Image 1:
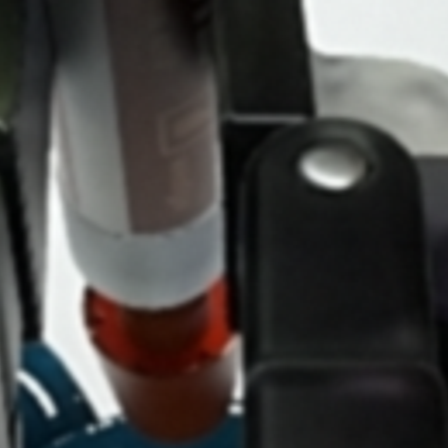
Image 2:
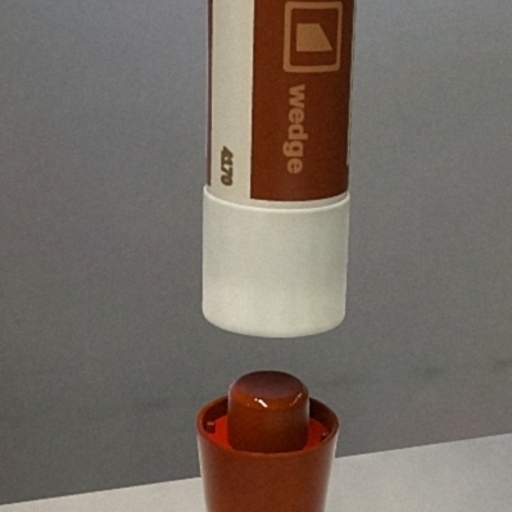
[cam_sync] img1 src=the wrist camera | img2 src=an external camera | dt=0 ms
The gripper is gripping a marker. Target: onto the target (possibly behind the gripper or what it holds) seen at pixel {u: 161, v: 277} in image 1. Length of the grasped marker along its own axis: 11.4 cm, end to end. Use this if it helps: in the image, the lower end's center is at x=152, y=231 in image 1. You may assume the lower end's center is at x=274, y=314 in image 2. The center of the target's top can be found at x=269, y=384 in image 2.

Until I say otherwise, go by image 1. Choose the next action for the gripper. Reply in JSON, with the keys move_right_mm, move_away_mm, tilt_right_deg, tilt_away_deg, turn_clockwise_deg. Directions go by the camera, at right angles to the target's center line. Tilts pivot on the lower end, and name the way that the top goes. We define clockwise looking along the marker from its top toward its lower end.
{"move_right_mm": 0.4, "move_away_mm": 0.0, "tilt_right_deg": -1, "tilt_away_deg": 5, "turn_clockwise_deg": 0}
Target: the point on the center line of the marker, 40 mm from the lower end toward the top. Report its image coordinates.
x=133, y=36
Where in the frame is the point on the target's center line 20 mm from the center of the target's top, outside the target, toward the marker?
x=149, y=181
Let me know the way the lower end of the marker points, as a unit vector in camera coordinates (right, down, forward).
[0.03, 0.44, 0.90]
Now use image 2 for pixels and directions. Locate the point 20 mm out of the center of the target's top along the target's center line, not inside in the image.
x=272, y=243
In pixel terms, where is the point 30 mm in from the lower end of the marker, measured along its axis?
x=280, y=82
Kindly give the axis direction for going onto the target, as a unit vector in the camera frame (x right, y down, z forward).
[-0.10, 0.90, 0.43]
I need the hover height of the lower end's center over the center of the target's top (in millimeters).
10.2 mm
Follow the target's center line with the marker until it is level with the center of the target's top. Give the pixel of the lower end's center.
x=272, y=384
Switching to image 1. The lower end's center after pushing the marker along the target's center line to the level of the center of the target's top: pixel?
x=158, y=278
